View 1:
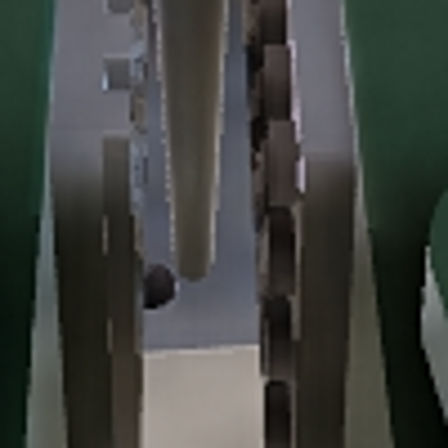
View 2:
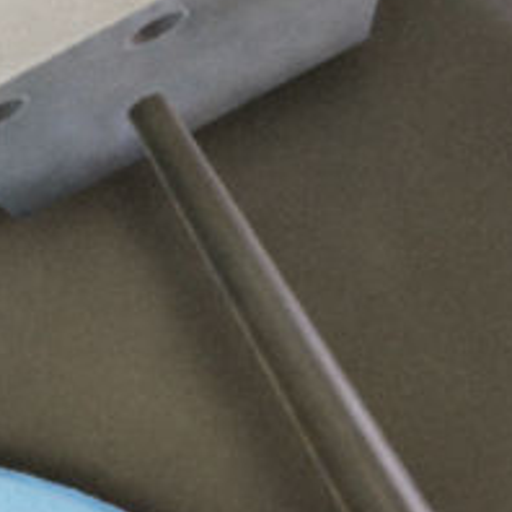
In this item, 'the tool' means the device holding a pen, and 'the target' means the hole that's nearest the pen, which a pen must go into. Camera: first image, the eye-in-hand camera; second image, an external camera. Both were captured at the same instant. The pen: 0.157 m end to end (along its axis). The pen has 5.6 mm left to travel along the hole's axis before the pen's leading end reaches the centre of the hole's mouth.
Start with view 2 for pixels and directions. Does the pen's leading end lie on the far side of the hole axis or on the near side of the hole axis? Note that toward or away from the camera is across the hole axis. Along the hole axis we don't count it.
near side

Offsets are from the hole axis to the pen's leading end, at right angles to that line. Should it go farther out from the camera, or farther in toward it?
Farther out from the camera, 2.9 mm.

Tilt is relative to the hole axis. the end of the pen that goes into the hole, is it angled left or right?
left

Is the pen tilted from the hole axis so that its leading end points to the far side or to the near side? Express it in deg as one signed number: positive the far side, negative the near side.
10

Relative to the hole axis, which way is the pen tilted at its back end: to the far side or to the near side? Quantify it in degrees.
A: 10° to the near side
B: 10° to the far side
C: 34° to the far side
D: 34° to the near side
A

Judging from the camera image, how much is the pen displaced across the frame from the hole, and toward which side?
4.1 mm toward the left

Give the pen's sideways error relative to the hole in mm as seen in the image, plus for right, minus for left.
-4.1 mm
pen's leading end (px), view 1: (193, 267)
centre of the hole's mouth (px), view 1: (148, 285)
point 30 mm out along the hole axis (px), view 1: (149, 72)
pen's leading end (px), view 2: (141, 98)
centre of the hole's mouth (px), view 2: (156, 29)
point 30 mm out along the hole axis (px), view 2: (315, 326)
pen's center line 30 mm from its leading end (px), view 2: (316, 394)
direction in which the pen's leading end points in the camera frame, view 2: [-0.45, -0.82, 0.35]
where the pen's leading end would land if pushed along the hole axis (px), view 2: (112, 43)
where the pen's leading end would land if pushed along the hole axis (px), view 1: (192, 304)

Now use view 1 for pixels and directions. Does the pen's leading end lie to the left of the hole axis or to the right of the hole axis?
right

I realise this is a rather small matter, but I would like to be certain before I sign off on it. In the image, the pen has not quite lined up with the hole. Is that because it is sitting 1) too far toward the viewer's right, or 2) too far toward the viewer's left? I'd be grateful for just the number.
1

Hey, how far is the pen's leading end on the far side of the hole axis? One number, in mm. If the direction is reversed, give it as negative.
-2.2

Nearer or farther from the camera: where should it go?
farther

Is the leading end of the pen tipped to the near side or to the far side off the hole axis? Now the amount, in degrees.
far side, 10°

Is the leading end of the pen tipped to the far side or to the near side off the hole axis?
far side
